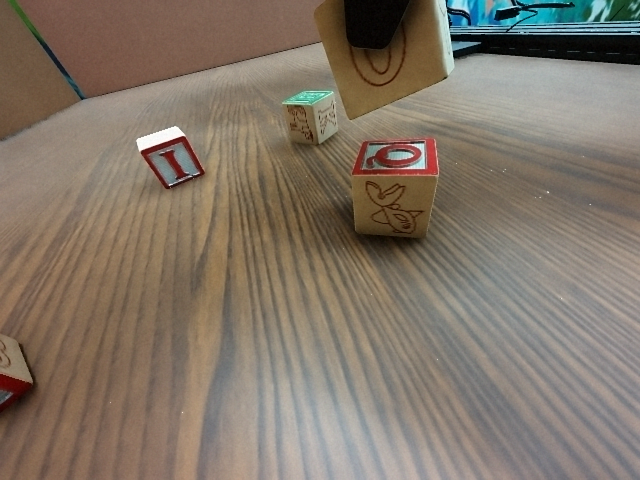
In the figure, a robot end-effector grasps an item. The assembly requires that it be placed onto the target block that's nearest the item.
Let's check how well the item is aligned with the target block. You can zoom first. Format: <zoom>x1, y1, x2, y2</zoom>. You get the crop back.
<zoom>290, 0, 520, 230</zoom>
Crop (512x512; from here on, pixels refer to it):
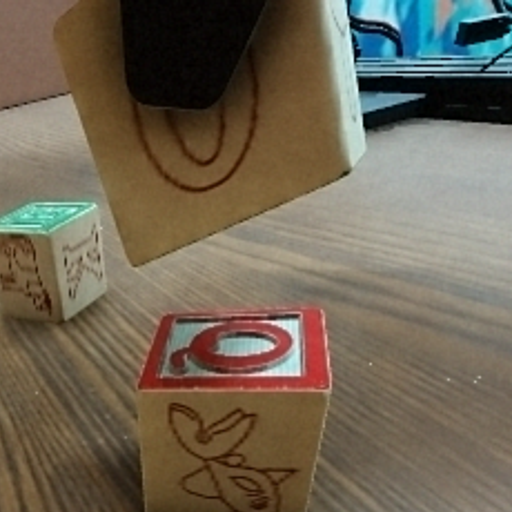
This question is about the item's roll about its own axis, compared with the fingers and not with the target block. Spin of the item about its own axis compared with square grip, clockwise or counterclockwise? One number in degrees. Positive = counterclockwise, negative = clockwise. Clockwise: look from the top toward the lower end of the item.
-10
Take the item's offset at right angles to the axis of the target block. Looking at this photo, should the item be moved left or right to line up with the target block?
It should be moved left.
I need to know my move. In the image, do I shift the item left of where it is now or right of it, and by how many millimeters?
Left of it, 1 mm
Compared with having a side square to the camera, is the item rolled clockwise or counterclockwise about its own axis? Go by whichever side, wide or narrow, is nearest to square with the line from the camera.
clockwise
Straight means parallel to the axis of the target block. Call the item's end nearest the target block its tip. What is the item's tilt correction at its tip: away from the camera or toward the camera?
The tip needs 11° away from the camera.
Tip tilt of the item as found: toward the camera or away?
As found, the tip is tilted 11° toward the camera.
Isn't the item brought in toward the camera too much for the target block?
No
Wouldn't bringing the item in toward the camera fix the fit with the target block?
Yes
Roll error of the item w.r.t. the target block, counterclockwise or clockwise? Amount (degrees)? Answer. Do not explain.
clockwise, 9 degrees
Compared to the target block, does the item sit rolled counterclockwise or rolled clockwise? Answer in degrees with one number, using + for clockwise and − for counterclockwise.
9
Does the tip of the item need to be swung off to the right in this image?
No.
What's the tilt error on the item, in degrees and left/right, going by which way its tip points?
18° right
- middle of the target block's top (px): [234, 344]
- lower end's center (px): [249, 211]
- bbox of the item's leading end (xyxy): [127, 153, 367, 271]
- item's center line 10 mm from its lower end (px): [232, 137]
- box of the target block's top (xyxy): [133, 304, 334, 389]
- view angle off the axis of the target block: 64 degrees
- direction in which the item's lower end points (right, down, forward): [0.40, 0.81, 0.42]
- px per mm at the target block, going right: 6.0
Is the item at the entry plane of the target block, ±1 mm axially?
no
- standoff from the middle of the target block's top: 20 mm
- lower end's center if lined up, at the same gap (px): [241, 217]
